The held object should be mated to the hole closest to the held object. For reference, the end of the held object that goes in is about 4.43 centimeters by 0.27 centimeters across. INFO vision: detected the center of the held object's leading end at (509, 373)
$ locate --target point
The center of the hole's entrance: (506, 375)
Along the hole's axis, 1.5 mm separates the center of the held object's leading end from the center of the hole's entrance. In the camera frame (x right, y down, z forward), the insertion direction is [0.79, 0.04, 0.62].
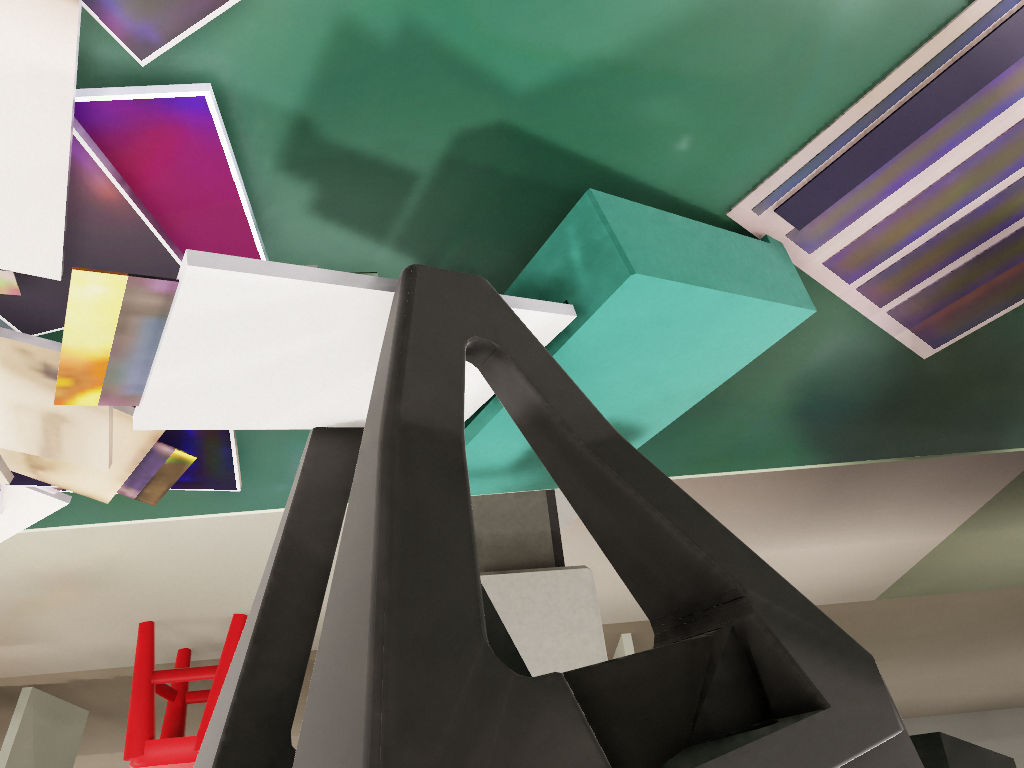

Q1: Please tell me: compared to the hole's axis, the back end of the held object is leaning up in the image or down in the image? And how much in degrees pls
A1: 0.0 degrees
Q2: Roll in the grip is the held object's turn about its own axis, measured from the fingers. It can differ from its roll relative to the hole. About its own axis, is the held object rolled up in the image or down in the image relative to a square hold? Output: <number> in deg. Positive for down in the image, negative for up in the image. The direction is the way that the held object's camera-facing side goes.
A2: -0.3
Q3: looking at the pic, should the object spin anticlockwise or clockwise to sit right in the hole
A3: anticlockwise
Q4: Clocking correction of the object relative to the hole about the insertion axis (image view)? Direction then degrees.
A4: CCW 4.3 deg
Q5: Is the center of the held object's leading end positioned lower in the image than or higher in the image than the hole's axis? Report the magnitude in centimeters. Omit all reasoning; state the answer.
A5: 0.05 cm higher
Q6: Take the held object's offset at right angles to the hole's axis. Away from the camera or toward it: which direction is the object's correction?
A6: Away from the camera.
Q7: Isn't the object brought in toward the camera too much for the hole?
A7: Yes
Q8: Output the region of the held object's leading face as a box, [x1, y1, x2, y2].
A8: [455, 306, 576, 427]
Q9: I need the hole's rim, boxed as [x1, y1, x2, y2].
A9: [452, 298, 573, 437]
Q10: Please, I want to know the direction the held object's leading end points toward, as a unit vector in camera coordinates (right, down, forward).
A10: [0.79, 0.04, 0.61]
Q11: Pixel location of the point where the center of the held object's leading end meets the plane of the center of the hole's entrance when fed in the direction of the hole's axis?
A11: (515, 373)
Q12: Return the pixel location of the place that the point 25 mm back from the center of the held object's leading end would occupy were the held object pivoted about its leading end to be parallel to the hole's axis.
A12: (398, 366)
